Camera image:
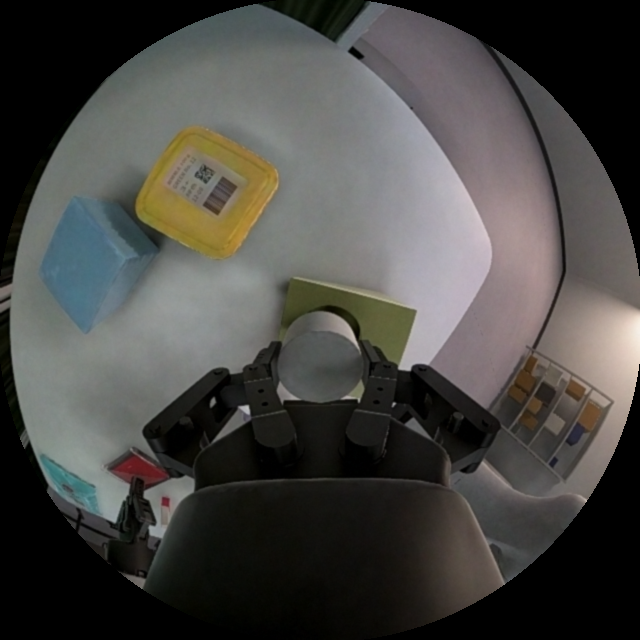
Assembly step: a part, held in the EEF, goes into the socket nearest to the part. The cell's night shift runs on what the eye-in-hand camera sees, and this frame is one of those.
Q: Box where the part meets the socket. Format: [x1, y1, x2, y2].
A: [240, 300, 370, 430]
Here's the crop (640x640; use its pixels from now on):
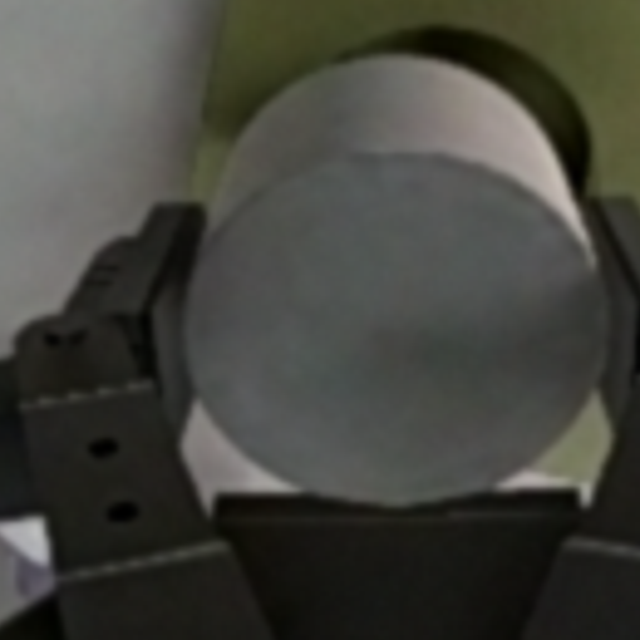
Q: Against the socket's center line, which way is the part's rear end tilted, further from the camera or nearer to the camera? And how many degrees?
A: further, 6°
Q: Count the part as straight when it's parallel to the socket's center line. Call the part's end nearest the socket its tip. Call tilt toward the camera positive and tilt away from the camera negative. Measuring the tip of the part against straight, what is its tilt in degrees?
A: +6°
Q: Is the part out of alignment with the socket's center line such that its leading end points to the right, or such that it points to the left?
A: left
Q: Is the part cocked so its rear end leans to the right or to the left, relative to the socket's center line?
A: right
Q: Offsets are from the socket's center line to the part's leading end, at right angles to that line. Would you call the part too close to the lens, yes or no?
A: No
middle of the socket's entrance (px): (437, 188)
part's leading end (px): (392, 220)
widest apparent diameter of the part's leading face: 346 px
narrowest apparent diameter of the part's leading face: 310 px
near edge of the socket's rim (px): (481, 32)
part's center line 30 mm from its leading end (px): (395, 320)
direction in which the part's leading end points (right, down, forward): [-0.02, -0.33, 0.94]
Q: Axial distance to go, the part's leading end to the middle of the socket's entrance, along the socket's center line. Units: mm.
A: Unclear from this far: roughly 7 to 26 mm. A closer look would settle it.
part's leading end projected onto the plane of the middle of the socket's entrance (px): (401, 193)
